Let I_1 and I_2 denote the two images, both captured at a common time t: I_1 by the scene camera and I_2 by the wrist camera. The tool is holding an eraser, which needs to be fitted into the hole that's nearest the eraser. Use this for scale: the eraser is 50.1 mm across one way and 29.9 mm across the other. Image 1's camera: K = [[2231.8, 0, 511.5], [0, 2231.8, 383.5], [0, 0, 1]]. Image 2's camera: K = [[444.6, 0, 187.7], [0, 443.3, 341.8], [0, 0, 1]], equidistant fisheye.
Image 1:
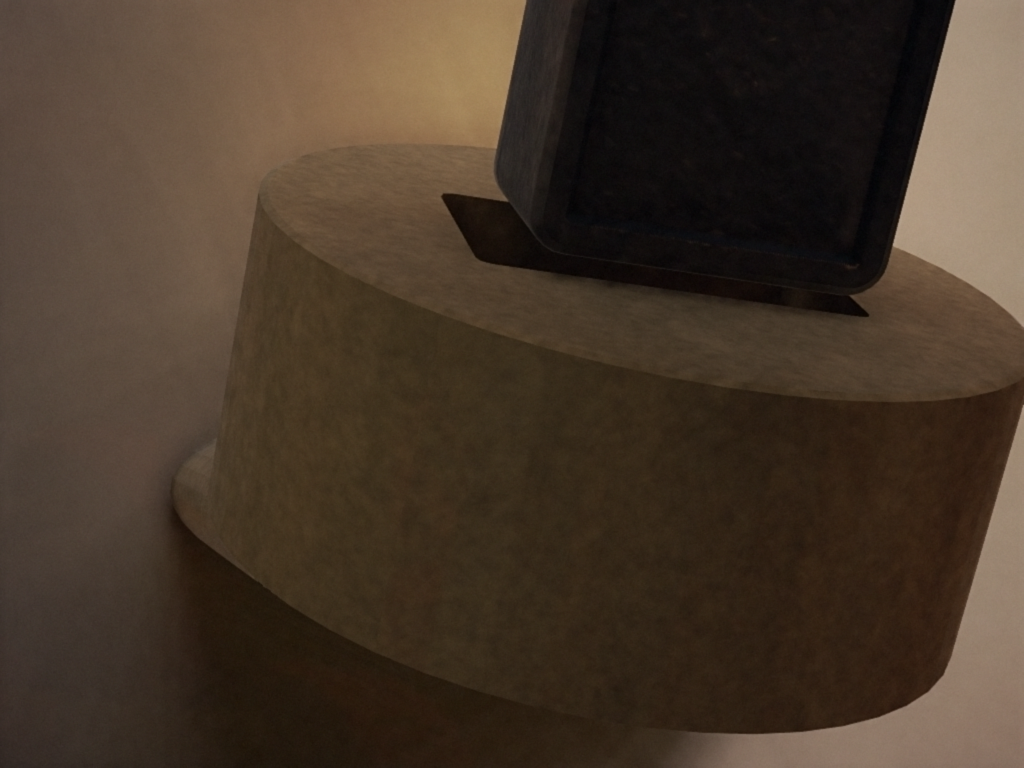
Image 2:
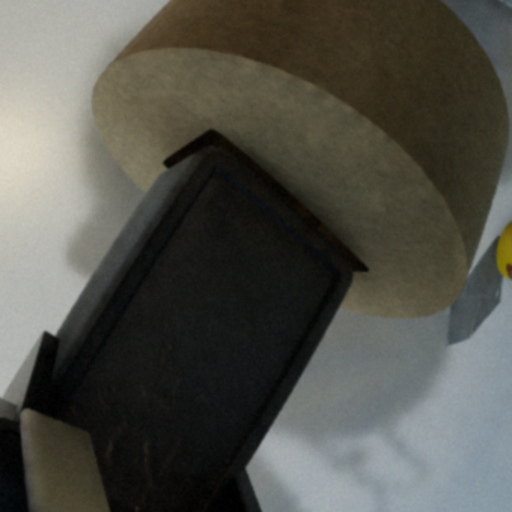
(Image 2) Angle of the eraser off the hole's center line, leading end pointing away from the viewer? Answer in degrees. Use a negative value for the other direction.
-1
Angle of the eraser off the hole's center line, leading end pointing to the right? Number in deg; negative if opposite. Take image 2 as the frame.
1
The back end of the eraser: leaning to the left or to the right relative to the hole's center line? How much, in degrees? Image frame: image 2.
1° left
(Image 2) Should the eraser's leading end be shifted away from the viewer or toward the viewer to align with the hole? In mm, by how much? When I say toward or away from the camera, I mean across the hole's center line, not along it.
5.5 mm away
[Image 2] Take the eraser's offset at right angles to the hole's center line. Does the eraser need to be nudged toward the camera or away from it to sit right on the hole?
Away from it
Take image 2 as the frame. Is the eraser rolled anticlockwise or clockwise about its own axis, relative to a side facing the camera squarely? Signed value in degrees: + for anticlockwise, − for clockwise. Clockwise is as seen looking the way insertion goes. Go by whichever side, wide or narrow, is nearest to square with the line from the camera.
-23
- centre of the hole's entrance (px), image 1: (648, 252)
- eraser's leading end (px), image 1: (678, 248)
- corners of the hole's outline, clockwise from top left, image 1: (437, 191), (796, 245), (873, 318), (478, 262)
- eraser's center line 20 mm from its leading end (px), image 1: (710, 107)
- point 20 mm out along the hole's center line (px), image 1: (680, 114)
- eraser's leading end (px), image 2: (262, 212)
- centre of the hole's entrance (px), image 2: (263, 212)
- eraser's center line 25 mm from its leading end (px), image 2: (212, 293)
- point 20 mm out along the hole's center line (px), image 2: (226, 273)
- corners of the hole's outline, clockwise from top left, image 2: (160, 162), (213, 127), (372, 272), (295, 269)
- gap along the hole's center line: 2.5 mm
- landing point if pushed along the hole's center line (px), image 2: (267, 204)
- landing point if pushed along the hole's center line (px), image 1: (674, 265)
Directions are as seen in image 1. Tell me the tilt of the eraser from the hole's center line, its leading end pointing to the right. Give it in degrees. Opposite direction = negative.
0
